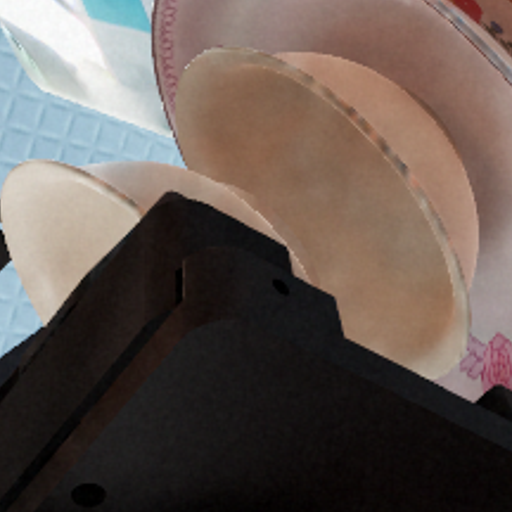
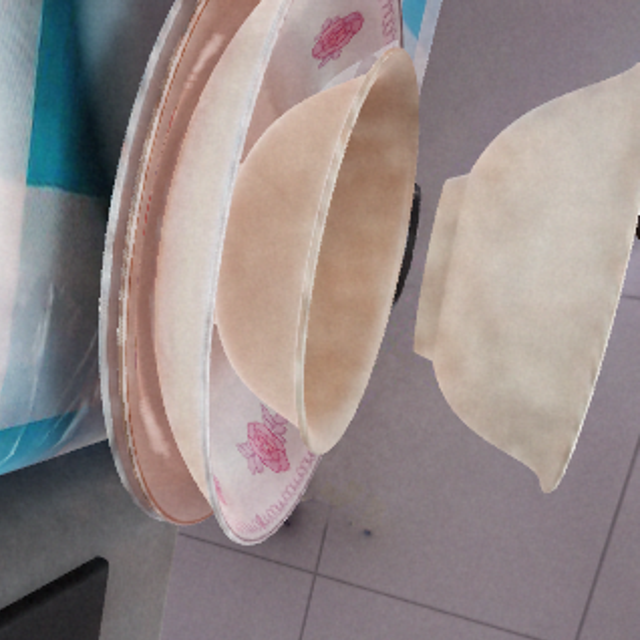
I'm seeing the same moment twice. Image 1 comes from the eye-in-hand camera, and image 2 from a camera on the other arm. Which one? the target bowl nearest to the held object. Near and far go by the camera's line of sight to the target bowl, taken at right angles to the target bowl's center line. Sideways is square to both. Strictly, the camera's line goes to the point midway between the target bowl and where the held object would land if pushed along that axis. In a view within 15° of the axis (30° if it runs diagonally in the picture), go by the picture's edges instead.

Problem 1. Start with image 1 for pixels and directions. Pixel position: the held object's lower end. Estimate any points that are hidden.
(255, 255)

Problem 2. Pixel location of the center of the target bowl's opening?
(306, 220)

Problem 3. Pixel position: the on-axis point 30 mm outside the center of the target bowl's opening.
(231, 282)

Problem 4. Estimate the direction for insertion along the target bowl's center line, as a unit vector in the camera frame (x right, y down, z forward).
[0.71, -0.53, 0.46]

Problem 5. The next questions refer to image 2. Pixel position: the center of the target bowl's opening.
(364, 262)

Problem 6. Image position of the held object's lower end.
(431, 268)

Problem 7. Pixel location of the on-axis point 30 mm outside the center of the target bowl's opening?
(469, 278)

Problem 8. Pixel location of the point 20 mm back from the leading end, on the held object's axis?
(505, 275)

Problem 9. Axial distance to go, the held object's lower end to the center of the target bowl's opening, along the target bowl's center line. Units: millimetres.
19 mm

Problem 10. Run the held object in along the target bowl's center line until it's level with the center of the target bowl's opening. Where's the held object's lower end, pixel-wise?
(364, 258)

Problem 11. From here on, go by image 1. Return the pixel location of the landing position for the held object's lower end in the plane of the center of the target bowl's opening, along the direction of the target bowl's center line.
(302, 216)

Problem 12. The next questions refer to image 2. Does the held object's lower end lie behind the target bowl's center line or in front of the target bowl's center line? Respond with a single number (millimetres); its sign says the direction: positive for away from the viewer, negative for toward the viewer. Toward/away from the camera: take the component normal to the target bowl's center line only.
-1

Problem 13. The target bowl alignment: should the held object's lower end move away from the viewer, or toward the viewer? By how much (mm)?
Away, 1 mm

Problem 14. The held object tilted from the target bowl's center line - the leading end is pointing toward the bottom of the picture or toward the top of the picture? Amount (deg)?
Down, 3°

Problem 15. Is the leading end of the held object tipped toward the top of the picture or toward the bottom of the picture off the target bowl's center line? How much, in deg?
Down, 3°

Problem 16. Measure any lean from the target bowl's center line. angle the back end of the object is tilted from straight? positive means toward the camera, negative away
-5°

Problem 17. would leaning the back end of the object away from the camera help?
no
